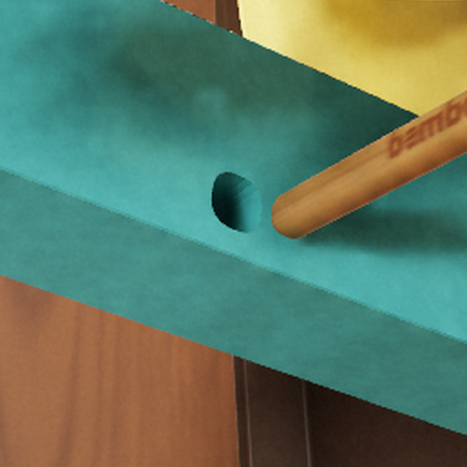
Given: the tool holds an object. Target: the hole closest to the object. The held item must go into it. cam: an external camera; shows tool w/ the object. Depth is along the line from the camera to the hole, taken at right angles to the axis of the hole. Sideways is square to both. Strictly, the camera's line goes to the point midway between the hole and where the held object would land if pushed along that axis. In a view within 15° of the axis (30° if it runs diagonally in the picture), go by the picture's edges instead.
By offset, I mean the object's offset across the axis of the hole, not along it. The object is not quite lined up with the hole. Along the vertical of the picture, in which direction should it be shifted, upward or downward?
Upward

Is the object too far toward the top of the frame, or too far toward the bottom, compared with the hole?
Too far toward the bottom

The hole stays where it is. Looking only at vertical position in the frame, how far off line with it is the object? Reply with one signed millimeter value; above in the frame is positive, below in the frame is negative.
-6.6 mm

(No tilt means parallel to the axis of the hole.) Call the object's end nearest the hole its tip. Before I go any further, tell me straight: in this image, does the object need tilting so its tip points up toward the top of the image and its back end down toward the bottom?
No

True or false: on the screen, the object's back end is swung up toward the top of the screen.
False

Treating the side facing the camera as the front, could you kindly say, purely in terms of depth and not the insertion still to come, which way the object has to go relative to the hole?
Toward the front

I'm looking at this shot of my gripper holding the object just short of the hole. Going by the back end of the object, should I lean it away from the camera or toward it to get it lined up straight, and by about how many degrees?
Toward the camera, 2°

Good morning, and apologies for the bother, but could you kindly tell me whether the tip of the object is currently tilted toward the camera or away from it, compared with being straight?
Toward
